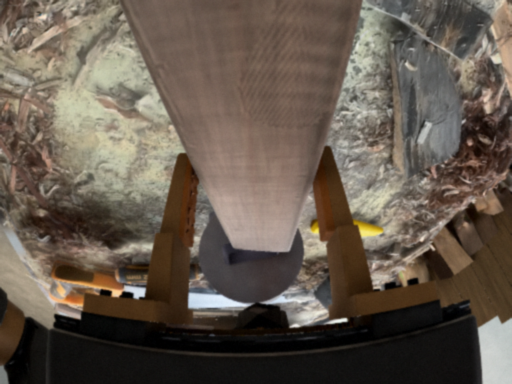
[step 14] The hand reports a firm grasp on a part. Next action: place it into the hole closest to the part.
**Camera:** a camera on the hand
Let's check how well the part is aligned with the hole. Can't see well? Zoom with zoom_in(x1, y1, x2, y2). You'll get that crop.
zoom_in(150, 90, 350, 290)
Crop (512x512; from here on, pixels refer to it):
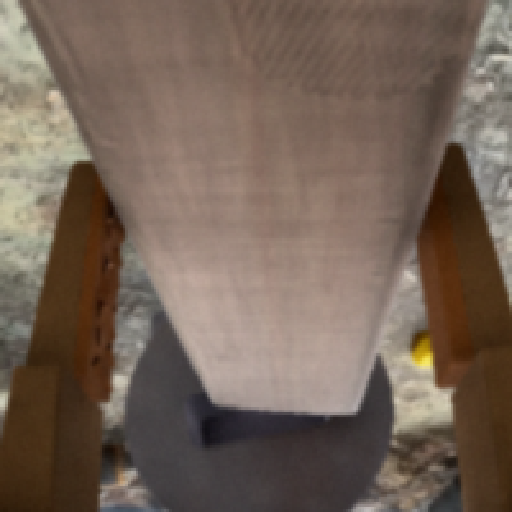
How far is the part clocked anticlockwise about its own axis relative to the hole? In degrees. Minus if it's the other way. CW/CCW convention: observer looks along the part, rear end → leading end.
-16
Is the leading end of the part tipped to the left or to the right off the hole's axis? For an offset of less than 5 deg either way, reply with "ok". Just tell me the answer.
ok
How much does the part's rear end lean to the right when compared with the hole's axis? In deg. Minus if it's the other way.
1
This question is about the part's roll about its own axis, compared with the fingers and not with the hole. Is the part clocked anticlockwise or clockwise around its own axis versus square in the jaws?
clockwise
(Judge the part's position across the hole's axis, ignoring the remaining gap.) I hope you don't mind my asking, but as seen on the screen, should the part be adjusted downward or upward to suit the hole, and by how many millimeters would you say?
Downward, 3.5 mm
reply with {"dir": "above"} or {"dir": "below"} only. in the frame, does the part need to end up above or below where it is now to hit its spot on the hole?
{"dir": "below"}
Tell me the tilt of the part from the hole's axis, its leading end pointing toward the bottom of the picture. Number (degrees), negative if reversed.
-1
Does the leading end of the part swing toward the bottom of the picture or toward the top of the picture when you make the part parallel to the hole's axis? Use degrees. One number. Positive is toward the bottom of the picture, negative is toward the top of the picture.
1
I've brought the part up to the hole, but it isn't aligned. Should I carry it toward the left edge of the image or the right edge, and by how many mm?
The left edge, 10.7 mm
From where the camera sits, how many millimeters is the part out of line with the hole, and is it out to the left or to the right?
10.7 mm, to the right
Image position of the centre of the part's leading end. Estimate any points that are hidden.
(287, 391)
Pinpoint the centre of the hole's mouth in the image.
(257, 409)
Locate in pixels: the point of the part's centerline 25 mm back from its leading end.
(285, 370)
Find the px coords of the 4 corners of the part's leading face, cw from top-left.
(231, 365), (347, 372), (345, 416), (226, 408)
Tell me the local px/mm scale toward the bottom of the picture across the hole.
2.8
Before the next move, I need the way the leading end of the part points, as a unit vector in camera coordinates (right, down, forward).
[0.05, 0.43, 0.90]
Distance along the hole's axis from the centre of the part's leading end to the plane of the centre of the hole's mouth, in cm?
Hard to tell from nearly end-on: about 0.00 to 1.60 cm. A look from the side would help.
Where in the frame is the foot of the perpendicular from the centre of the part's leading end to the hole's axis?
(254, 401)
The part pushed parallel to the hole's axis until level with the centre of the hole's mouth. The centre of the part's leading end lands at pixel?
(288, 398)
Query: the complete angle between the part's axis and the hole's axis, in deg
1
